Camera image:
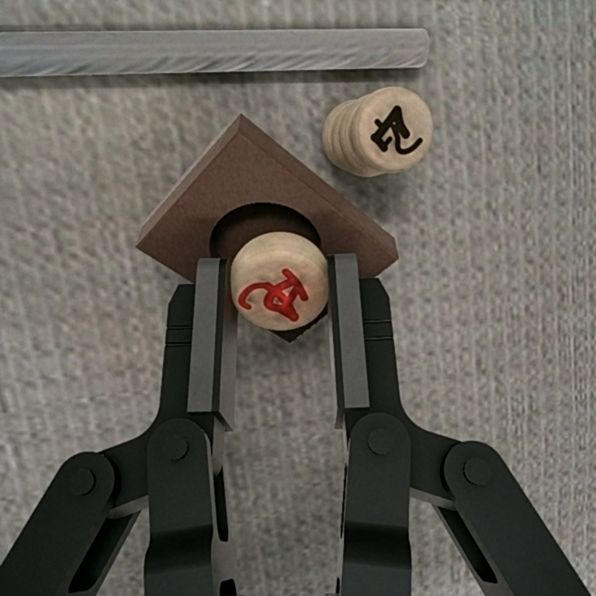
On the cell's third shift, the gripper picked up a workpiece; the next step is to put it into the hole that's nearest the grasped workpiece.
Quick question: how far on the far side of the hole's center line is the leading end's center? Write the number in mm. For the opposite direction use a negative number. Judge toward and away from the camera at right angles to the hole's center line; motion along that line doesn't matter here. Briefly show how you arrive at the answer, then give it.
Leading end at [280, 269], hole at [265, 250]
Gap along the axis ≈ 9.9 mm
Pushed straight in, it lands at [281, 246]
Its miss has a component of 5.0 px nearer to the camera
Scale that way ≈ 2.97 px/mm
Offset = 5.0 / 2.97 = 1.7 mm
Answer: -1.7
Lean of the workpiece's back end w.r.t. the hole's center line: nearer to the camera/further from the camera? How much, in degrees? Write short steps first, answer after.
If it were straight, the workpiece would be seen about 39° from end-on
It's seen about 34° from end-on
Its back end leans 39 - 34 = 5° nearer to the camera, so its leading end points further from the camera
Answer: 5 deg nearer
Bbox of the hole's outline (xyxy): [209, 202, 321, 292]
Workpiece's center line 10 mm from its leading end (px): [279, 292]
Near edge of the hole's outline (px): [267, 202]
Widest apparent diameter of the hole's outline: 112 px
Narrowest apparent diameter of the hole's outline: 90 px
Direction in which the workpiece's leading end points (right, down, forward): [0.00, -0.60, 0.80]
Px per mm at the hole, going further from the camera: 3.0
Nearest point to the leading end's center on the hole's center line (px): [263, 273]
